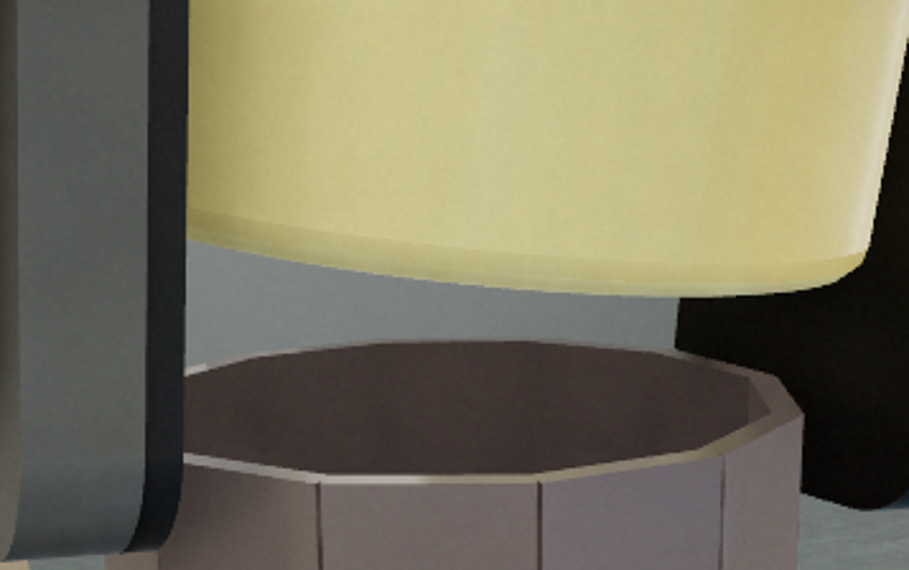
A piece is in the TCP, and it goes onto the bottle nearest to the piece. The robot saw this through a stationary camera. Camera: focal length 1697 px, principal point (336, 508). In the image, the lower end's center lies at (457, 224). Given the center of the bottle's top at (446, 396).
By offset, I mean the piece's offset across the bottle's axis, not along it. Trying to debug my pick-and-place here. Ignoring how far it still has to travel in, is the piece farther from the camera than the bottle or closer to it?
Farther

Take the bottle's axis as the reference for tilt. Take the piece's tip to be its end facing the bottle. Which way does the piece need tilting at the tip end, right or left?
Right

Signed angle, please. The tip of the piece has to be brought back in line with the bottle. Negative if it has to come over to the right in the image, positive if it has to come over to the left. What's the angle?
-7°

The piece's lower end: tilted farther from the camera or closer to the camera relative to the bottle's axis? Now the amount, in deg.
farther, 1 deg

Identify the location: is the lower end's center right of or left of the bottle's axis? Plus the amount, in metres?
right, 0.0007 m

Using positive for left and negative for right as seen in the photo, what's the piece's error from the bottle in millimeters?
-0.7 mm
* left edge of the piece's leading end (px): (69, 184)
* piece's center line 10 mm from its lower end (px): (480, 21)
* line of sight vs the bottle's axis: 78 deg
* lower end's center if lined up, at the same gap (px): (444, 234)
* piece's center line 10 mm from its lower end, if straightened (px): (455, 20)
